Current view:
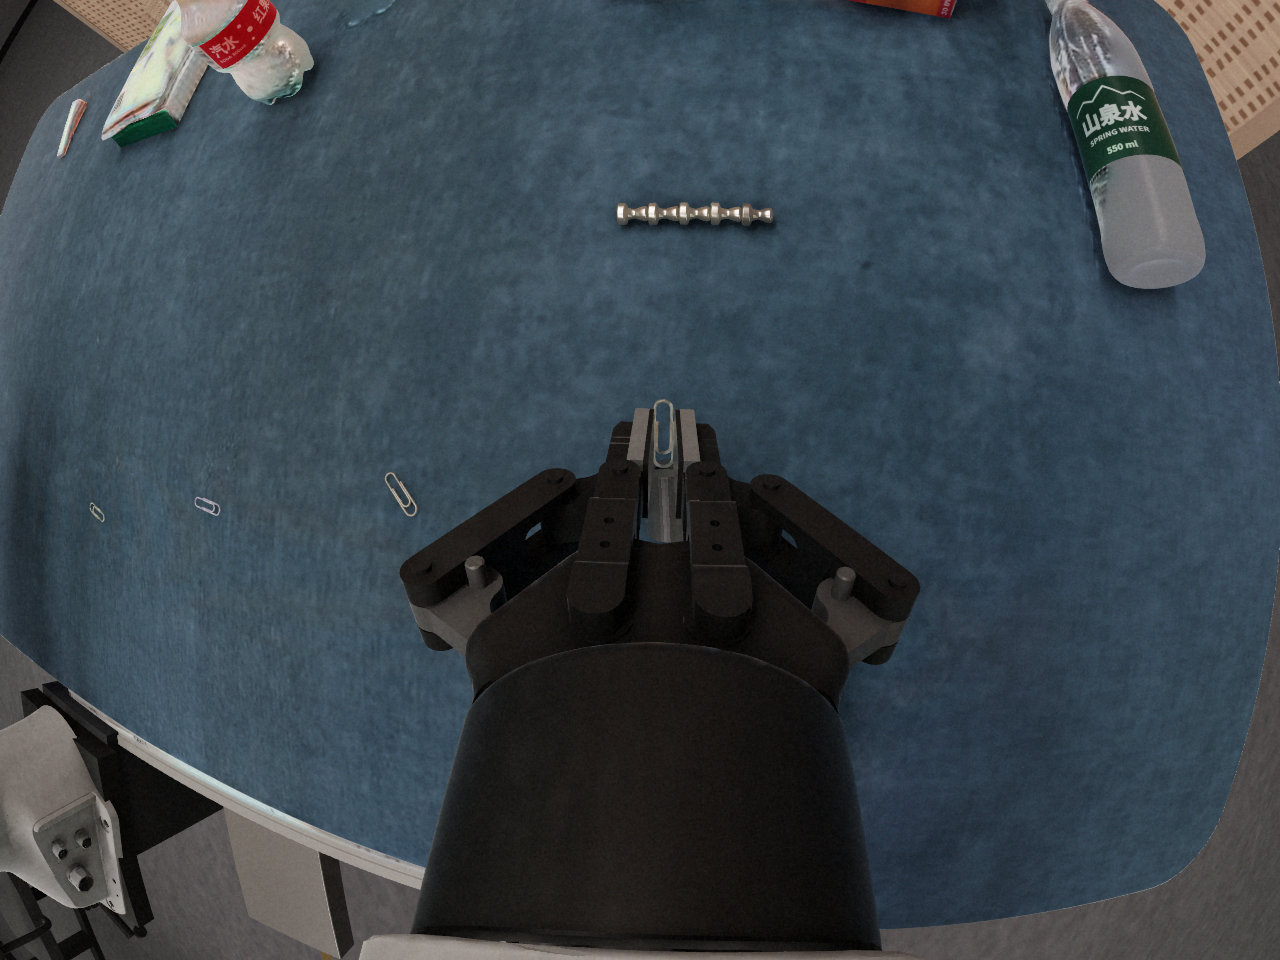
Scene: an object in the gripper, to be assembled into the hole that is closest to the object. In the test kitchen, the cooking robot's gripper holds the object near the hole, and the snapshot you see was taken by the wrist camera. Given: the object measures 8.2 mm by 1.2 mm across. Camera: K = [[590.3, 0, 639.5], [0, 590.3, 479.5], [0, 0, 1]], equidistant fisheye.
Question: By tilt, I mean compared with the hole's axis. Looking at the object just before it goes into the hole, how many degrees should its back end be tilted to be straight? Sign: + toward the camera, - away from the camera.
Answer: -11.0°
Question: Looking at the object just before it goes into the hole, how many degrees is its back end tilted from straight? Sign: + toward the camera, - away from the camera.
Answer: +11.0°
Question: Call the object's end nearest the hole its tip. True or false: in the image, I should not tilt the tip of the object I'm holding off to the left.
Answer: True
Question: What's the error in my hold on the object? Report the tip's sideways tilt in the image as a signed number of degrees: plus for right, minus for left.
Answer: -4.0°
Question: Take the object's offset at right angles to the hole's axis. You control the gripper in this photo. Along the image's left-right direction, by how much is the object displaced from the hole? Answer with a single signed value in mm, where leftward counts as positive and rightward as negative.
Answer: +2 mm
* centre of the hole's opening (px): (667, 467)
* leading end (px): (663, 467)
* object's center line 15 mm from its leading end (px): (664, 432)
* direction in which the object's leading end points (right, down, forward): [0.00, 0.83, 0.56]
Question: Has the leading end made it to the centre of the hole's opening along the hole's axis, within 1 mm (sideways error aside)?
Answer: yes
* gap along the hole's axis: 1 mm
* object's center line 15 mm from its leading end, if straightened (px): (660, 429)
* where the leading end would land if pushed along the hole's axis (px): (663, 469)
